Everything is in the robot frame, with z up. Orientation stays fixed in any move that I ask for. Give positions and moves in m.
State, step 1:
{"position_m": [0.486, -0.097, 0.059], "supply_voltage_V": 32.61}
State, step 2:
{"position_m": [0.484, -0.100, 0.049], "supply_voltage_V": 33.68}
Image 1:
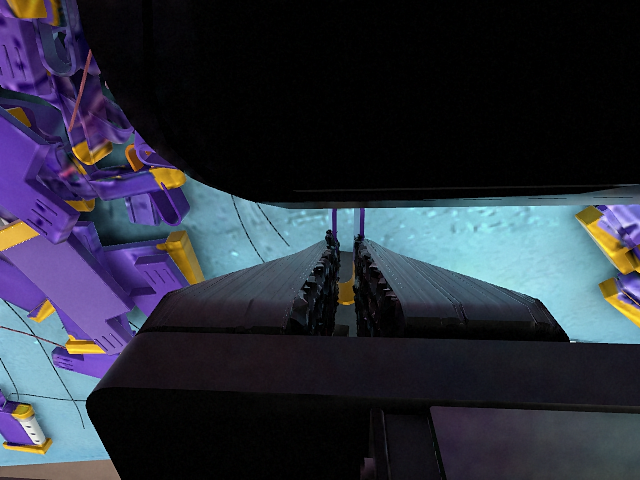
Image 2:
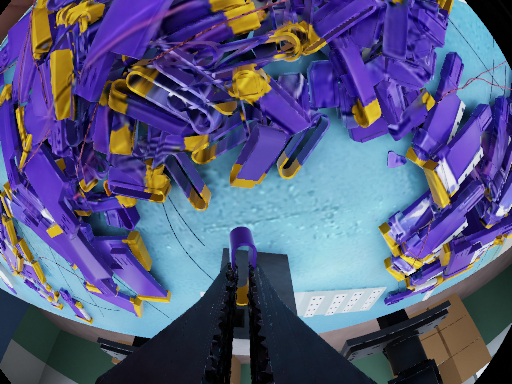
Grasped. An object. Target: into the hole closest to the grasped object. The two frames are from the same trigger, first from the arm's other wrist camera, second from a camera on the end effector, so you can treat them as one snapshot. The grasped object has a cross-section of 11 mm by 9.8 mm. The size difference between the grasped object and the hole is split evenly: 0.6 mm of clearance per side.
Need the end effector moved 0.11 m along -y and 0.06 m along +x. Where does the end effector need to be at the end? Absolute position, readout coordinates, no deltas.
[0.544, -0.210, 0.049]
